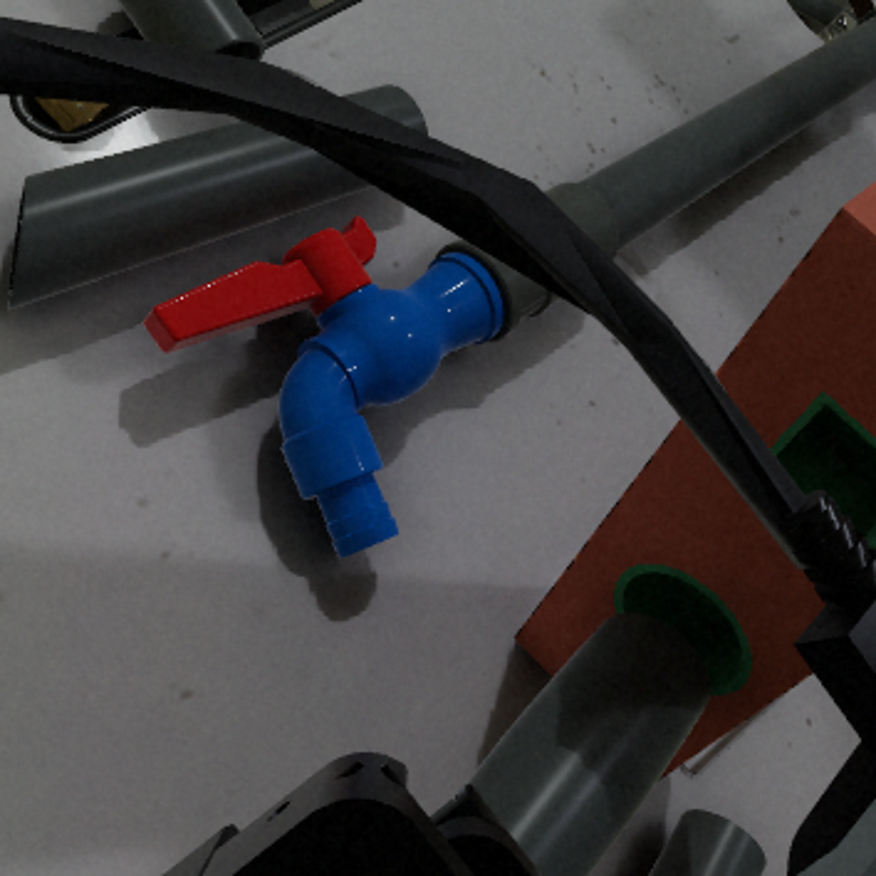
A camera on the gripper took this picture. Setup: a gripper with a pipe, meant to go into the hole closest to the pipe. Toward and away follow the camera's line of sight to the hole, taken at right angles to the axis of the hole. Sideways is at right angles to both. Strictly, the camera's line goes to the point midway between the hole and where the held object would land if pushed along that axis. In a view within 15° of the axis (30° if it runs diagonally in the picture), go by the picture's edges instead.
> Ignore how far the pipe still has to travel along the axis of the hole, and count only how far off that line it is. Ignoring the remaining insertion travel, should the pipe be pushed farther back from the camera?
No.
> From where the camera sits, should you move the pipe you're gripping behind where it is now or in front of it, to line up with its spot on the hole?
In front
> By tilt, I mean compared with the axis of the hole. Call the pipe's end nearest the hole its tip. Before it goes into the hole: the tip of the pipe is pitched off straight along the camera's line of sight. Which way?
Away from the lens
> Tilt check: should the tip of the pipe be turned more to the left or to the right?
right
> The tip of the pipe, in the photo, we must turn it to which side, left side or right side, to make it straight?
right
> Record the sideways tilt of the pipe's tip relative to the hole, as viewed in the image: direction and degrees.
Left, 3°
